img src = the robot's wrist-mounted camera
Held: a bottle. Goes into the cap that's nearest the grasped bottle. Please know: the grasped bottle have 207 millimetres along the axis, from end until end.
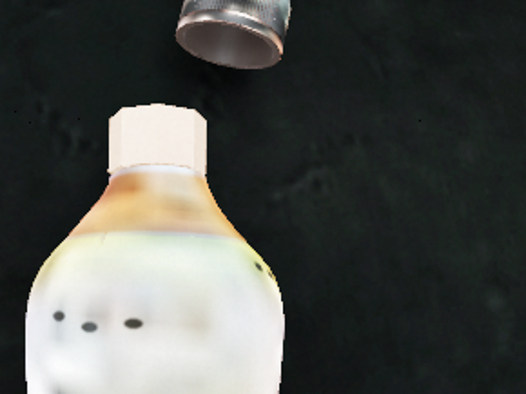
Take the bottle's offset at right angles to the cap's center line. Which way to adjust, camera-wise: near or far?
Far.
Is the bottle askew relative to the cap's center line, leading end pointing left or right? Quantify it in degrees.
left, 11°
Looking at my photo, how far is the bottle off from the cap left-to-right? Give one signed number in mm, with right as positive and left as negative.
-14.0 mm
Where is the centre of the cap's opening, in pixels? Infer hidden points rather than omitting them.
(228, 45)
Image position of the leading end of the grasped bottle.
(158, 119)
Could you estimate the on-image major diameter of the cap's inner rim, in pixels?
92 px
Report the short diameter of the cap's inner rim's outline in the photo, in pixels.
37 px
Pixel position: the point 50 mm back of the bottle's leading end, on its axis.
(154, 301)
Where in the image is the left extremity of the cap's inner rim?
(182, 35)
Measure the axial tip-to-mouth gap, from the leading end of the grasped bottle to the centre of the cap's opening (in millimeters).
30.9 mm
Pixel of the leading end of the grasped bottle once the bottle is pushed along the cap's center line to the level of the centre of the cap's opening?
(182, 22)
